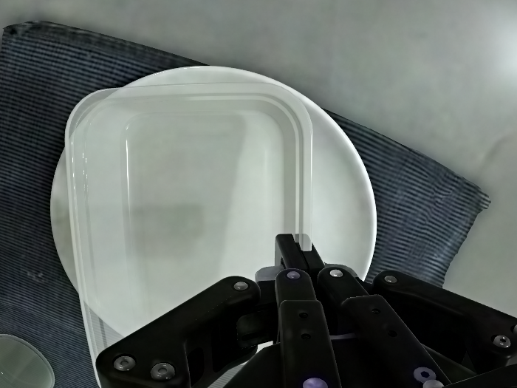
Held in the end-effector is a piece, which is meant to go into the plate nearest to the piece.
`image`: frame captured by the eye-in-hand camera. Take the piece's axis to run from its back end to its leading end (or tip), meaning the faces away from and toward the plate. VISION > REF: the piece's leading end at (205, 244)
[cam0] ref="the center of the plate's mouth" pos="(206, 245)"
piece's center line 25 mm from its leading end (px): (198, 259)
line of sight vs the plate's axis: 29°
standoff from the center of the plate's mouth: 14.7 mm
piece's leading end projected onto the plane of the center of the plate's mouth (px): (208, 232)
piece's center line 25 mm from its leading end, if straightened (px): (197, 269)
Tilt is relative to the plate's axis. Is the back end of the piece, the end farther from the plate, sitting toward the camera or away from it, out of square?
Toward the camera
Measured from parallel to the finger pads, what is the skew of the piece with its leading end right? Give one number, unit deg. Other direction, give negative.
6
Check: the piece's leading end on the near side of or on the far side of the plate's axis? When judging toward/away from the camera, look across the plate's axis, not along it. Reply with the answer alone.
near side
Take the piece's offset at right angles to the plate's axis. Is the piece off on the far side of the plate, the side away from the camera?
No
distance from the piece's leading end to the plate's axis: 8.2 mm
